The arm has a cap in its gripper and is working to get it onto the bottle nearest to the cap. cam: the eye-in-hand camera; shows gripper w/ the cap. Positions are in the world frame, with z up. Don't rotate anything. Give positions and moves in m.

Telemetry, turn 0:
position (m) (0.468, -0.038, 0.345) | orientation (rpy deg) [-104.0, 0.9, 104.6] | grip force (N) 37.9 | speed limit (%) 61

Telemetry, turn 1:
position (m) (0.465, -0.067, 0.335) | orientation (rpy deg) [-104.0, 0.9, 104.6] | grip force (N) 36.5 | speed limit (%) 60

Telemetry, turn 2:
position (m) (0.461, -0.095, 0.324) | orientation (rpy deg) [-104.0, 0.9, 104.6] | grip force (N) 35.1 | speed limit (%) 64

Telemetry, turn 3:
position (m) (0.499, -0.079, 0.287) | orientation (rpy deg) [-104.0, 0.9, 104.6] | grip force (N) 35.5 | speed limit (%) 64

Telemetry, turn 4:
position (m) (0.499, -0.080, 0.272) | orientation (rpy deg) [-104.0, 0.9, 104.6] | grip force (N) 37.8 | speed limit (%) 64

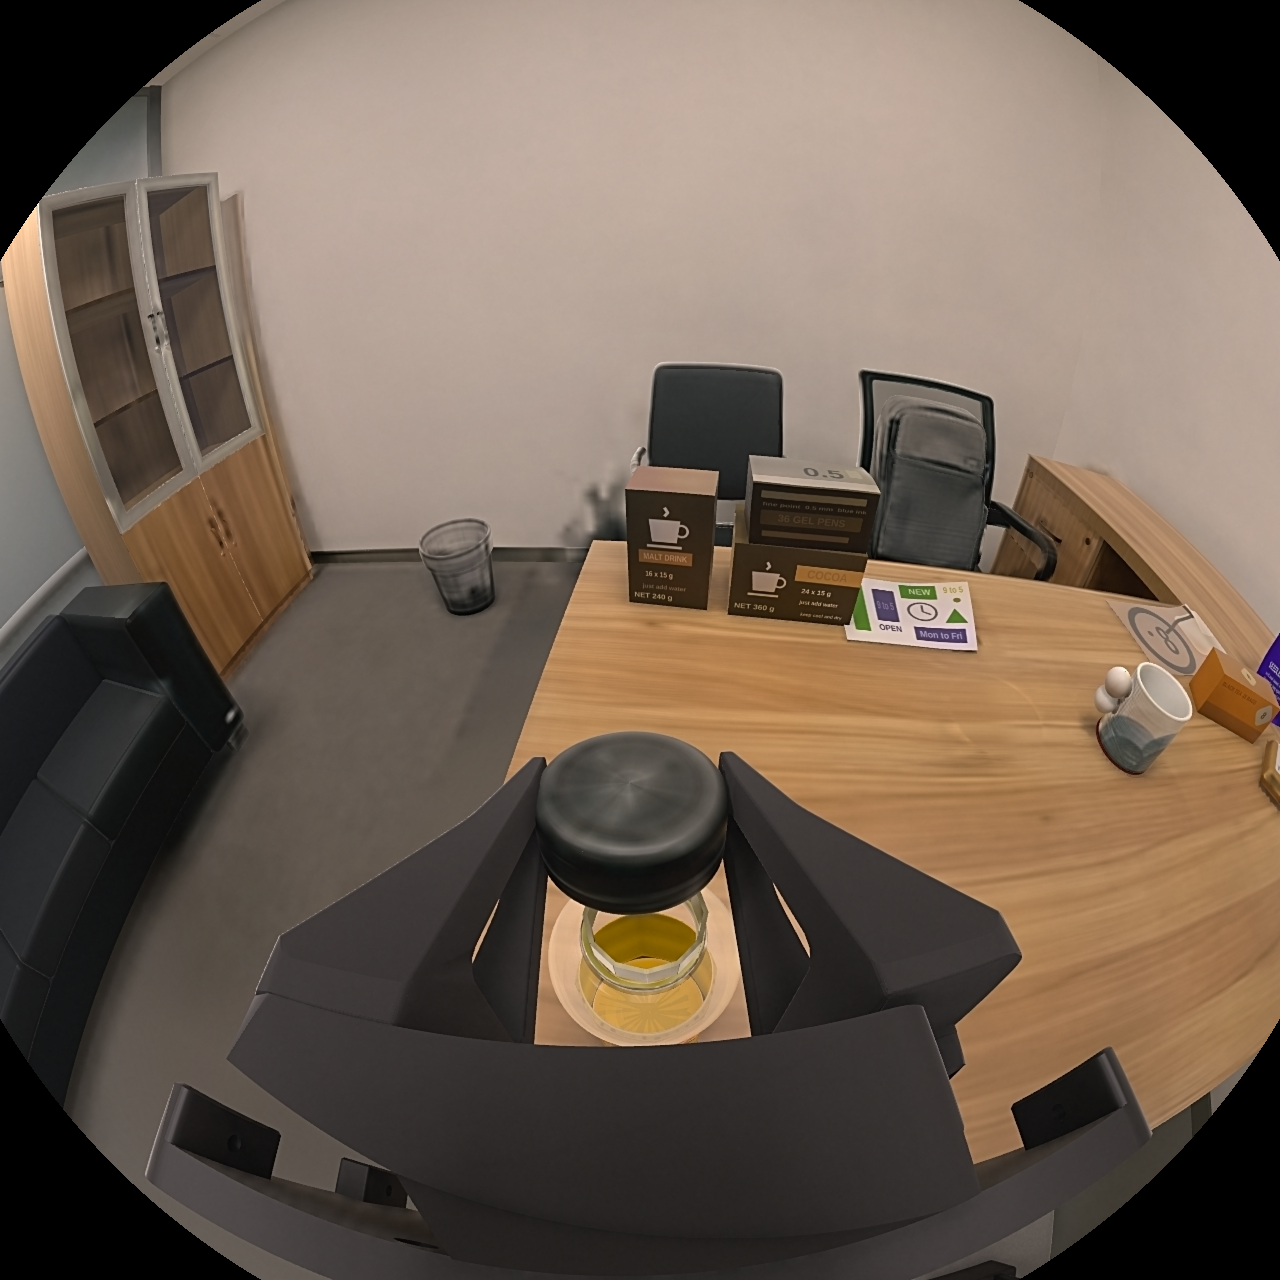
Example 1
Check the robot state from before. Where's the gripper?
(0.499, -0.080, 0.272)
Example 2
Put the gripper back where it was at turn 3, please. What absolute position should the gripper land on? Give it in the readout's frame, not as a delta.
(0.499, -0.079, 0.287)
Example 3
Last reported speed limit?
64%
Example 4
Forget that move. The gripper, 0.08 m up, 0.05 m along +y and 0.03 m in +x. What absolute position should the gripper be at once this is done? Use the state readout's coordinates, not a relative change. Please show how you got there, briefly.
Now at (0.499, -0.080, 0.272)
Move by (0.030, 0.050, 0.080)
x: 0.499 + 0.030 = 0.529
y: -0.080 + 0.050 = -0.030
z: 0.272 + 0.080 = 0.352
So: (0.529, -0.030, 0.352)
